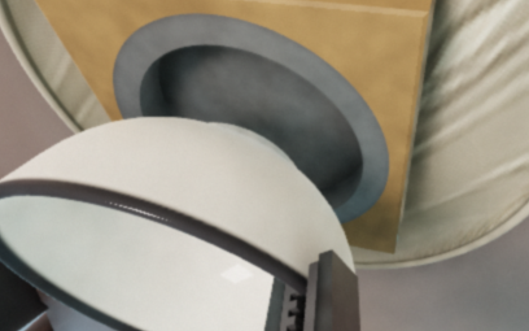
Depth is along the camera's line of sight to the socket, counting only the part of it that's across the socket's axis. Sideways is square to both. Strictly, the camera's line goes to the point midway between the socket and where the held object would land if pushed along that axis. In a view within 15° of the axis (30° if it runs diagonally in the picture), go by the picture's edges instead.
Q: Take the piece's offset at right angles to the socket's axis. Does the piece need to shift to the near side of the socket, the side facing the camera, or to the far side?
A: near
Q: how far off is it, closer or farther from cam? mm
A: farther, 13.0 mm
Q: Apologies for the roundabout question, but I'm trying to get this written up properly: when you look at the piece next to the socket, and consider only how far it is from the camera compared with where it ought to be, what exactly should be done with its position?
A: Move it closer to the camera
